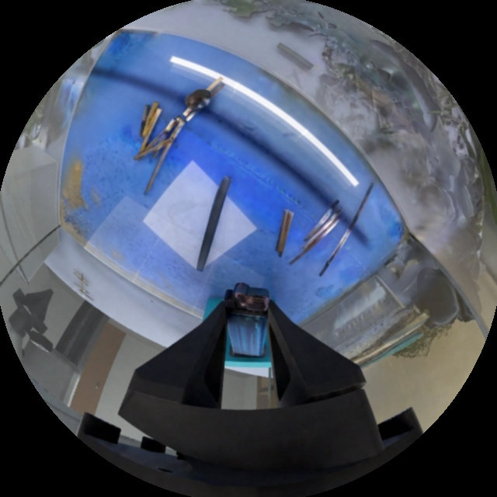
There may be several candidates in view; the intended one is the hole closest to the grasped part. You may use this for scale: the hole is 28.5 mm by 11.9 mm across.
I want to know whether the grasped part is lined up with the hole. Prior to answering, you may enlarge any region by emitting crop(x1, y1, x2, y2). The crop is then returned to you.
crop(190, 280, 290, 380)
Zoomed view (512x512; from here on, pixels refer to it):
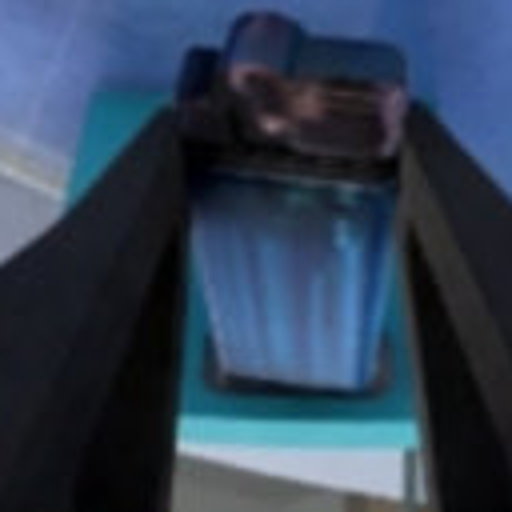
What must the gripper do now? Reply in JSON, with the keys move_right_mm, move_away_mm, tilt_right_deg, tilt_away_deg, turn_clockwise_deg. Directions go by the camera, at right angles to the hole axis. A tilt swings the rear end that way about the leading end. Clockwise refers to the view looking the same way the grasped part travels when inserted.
{"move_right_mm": 0.3, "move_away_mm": 0.3, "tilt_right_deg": 0, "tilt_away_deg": 0, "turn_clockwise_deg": -7}
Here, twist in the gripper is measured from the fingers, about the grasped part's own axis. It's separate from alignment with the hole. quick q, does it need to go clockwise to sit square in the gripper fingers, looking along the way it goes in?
no
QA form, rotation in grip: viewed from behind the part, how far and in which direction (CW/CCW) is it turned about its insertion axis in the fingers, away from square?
10° CW
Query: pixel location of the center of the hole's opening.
[298, 362]
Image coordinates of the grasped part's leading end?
[296, 361]
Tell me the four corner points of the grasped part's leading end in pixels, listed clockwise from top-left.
[229, 326], [374, 345], [367, 395], [217, 374]
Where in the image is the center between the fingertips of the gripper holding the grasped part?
[291, 138]
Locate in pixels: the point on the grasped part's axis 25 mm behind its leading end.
[295, 301]
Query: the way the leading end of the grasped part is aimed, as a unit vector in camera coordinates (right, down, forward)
[0.01, 0.83, 0.55]
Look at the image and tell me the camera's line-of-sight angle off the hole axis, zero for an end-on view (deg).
23
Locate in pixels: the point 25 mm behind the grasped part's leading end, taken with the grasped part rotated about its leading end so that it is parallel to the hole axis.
[294, 300]
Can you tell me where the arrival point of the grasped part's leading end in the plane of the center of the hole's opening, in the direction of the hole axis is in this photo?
[296, 363]
